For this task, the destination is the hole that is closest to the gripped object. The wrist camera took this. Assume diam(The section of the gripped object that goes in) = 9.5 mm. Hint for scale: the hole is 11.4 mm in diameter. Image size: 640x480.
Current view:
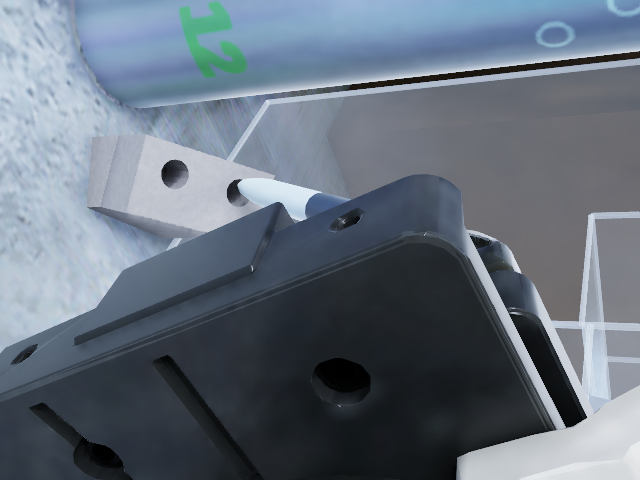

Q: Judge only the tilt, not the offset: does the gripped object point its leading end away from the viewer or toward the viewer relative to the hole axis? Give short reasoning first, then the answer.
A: Leading end at [240, 185]
50 mm back along its center line: [291, 200]
If it were straight, that would be at [311, 193]
The difference has a component of 18.2 px toward the viewer
At about 2.52 px/mm, that's 18.2 / 2.52 = 7.2 mm
Its rear end leans asin(7.2 / 50) = 8° that way, so its leading end points away from the viewer
=> away
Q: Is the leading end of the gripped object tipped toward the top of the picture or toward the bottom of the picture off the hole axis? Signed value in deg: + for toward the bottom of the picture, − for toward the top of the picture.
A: -4
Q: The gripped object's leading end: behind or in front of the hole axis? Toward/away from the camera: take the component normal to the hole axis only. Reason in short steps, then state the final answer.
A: Leading end at [240, 185], hole at [239, 193]
Gap along the axis ≈ 7.4 mm
Pushed straight in, it lands at [231, 184]
Its miss has a component of 8.3 px toward the viewer
Scale that way ≈ 2.22 px/mm
Offset = 8.3 / 2.22 = 3.7 mm
=> in front
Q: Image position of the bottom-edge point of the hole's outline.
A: [237, 207]
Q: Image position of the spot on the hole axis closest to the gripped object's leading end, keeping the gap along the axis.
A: [247, 194]
